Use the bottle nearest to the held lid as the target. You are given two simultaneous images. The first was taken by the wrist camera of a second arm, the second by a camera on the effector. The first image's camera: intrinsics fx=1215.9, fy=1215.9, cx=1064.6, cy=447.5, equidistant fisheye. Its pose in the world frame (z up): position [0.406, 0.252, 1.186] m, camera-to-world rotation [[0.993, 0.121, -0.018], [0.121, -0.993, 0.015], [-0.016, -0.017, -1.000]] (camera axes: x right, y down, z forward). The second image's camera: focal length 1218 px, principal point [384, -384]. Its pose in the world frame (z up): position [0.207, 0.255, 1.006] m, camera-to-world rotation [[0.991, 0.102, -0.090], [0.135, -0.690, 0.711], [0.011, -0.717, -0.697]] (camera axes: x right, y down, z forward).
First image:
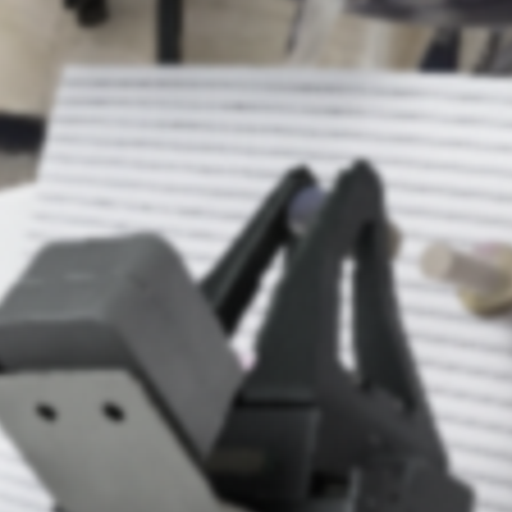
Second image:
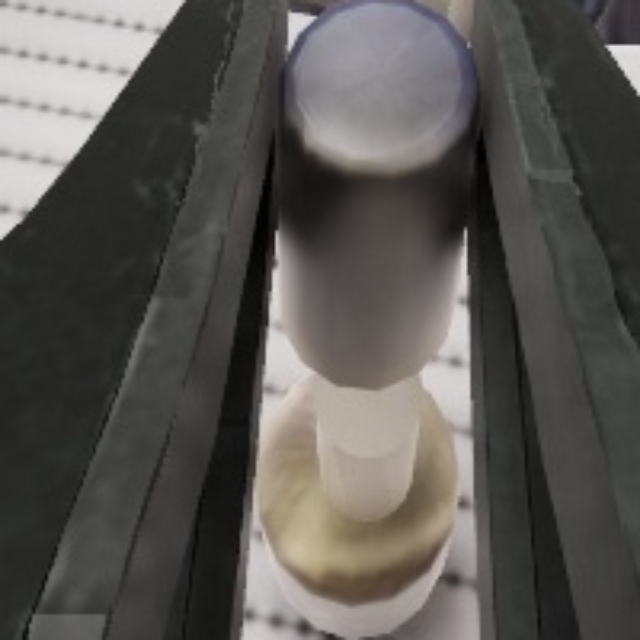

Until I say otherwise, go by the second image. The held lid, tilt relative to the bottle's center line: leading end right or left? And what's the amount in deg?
1° left

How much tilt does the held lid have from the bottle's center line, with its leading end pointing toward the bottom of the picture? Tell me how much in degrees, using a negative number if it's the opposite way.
4

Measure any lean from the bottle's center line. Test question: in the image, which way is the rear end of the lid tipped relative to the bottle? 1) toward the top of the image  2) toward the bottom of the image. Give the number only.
1

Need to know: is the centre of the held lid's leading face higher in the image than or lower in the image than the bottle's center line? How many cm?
0.03 cm lower
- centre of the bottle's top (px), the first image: [435, 261]
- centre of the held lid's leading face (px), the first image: [380, 244]
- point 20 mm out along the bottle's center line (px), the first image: [402, 250]
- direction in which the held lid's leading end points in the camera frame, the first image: [-0.01, 0.08, 1.00]
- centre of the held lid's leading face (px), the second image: [367, 297]
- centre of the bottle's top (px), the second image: [368, 391]
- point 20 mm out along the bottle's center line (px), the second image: [368, 334]
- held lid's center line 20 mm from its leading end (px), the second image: [373, 196]
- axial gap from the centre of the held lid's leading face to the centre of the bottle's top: 3.19 cm
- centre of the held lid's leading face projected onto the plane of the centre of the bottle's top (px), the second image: [366, 394]
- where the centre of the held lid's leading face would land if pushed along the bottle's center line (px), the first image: [434, 261]

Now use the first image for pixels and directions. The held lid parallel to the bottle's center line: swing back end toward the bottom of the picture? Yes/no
yes

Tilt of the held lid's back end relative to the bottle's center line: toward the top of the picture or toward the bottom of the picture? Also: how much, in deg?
4° up
